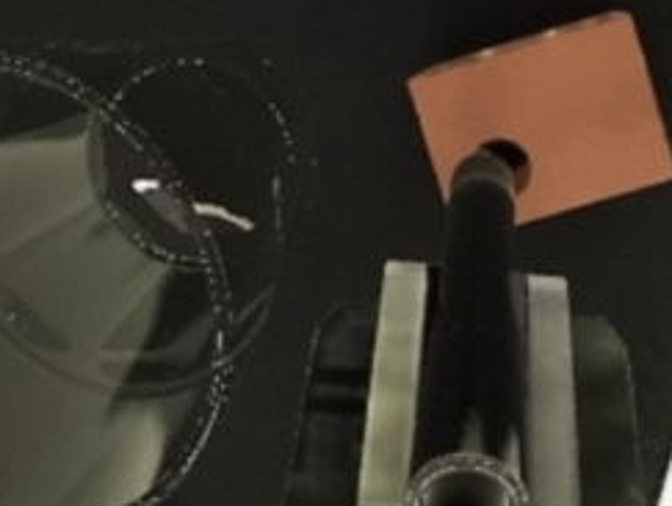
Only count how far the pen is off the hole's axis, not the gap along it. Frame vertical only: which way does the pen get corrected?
Toward the bottom
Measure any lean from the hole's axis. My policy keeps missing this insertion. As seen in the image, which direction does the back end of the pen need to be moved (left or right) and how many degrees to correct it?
Left, 2.4 degrees
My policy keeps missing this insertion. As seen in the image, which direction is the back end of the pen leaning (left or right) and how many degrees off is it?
Right, 2.4 degrees
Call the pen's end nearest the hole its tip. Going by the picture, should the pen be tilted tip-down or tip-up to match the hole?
tip-down
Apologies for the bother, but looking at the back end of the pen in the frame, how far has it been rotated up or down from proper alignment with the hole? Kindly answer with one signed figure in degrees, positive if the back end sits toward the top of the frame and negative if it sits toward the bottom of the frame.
-5.0°
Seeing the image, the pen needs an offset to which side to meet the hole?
The right
